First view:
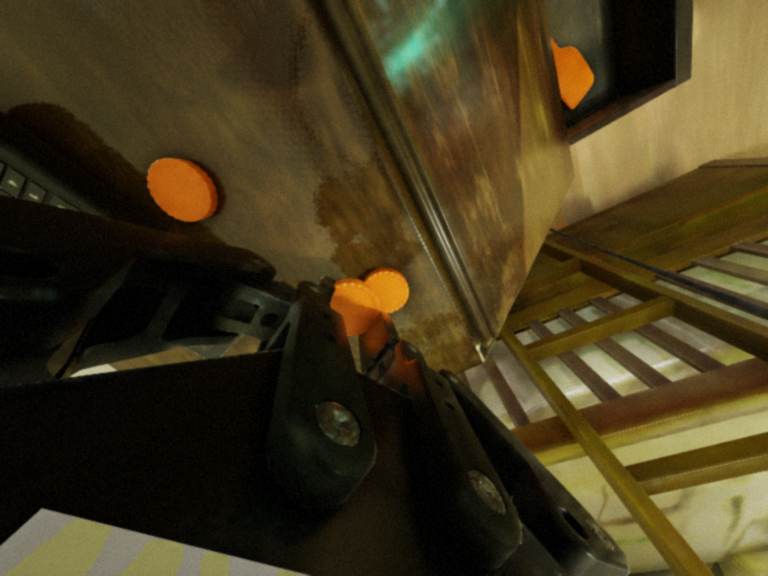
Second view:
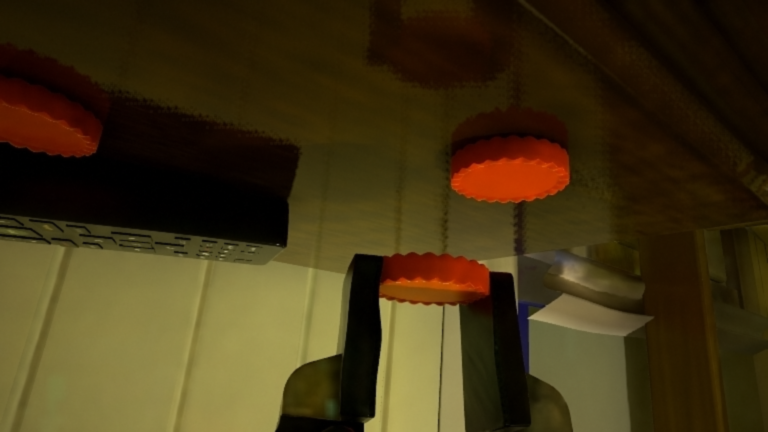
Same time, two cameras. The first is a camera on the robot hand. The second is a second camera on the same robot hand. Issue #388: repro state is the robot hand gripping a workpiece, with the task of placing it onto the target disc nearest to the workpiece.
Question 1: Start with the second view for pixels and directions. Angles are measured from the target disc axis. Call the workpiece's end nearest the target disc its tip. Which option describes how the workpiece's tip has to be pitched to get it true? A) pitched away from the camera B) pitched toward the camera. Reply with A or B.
B
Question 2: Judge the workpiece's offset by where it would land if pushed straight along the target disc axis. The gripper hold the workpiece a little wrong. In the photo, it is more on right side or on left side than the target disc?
Left side
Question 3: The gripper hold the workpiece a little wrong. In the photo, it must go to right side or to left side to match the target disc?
Right side
